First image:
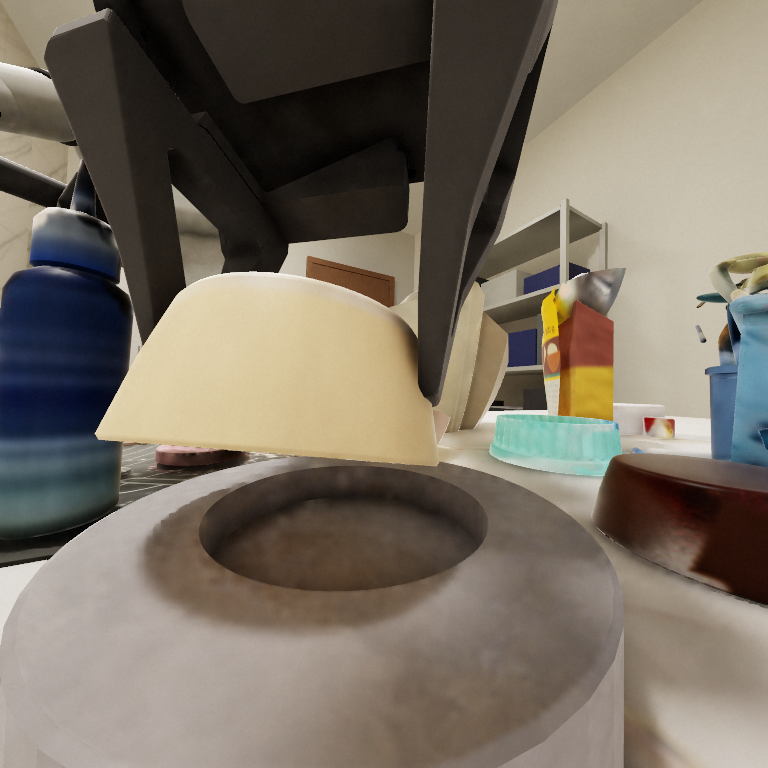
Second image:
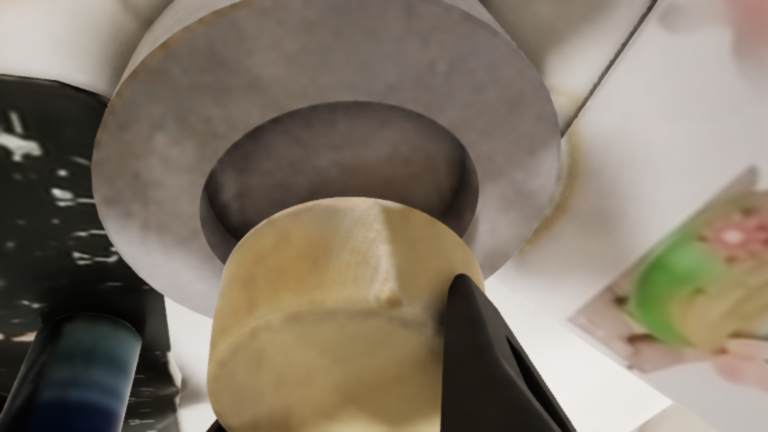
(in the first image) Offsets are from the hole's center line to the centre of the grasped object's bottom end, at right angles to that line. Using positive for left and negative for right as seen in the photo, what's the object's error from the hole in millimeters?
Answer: +14.4 mm
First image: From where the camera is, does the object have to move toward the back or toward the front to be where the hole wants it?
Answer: back
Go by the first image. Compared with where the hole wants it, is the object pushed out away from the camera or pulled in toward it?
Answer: Pulled in
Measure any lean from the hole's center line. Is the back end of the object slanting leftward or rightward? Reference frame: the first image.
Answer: It slants rightward.
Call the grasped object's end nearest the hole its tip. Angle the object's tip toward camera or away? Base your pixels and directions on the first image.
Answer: away
